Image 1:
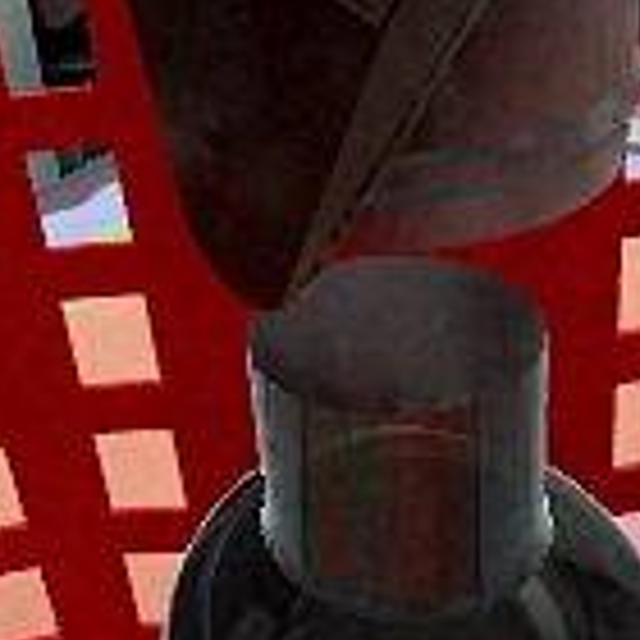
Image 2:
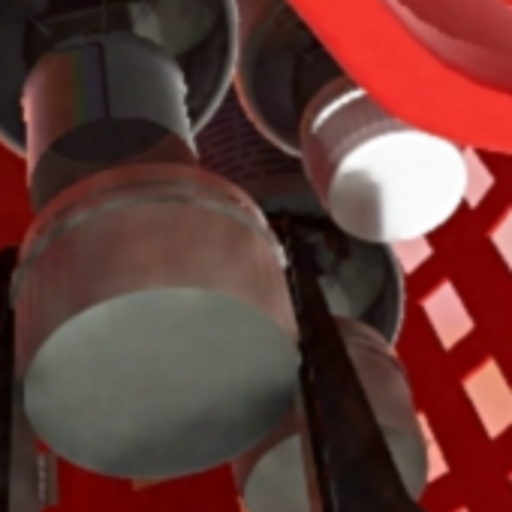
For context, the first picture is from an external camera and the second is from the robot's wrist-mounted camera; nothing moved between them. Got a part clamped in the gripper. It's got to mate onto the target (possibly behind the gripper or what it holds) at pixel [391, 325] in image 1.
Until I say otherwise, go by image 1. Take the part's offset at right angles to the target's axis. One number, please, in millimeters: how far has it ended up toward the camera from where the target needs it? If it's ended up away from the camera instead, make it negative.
-2 mm

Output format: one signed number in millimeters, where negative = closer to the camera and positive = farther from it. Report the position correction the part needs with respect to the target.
-2

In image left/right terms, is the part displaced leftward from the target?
No
